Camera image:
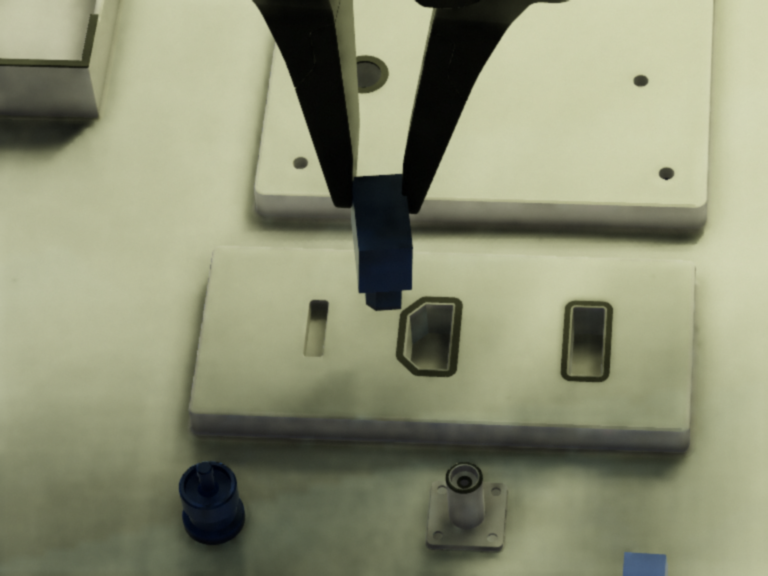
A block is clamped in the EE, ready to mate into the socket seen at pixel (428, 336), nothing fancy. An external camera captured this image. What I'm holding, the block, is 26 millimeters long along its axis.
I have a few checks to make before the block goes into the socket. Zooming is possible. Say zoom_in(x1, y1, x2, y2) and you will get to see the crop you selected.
zoom_in(260, 200, 550, 490)
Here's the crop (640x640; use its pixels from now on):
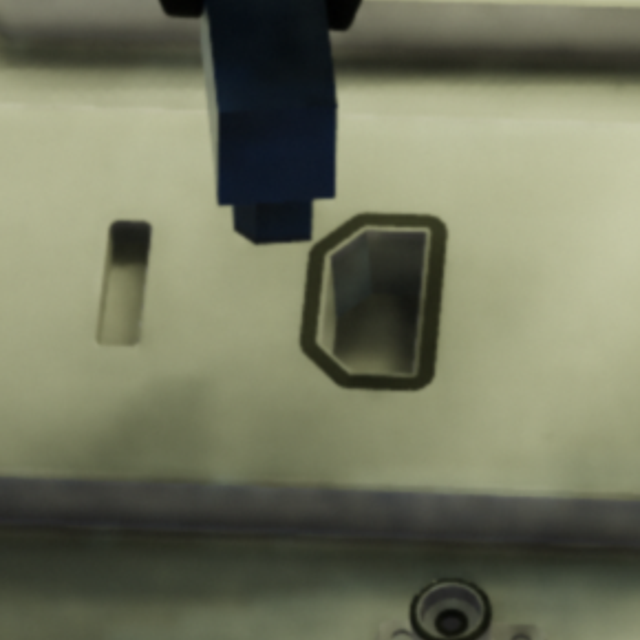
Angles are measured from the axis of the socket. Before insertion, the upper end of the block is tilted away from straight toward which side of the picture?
Right
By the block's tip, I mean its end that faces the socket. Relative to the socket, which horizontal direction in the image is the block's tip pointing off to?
Left
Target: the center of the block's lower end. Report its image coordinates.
(266, 179)
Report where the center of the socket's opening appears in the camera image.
(372, 300)
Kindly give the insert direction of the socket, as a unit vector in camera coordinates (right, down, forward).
[0.06, 0.60, 0.80]
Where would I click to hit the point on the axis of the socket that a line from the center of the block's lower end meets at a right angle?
(361, 184)
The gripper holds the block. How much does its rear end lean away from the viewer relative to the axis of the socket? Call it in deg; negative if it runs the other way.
-0.8
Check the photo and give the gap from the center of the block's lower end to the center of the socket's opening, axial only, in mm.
21 mm
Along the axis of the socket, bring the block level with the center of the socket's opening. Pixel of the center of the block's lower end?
(279, 295)
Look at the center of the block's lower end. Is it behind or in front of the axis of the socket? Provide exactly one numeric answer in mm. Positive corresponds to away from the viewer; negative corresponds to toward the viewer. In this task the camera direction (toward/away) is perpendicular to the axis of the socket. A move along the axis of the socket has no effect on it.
+2
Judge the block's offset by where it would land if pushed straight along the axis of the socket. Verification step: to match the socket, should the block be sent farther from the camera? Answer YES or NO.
NO
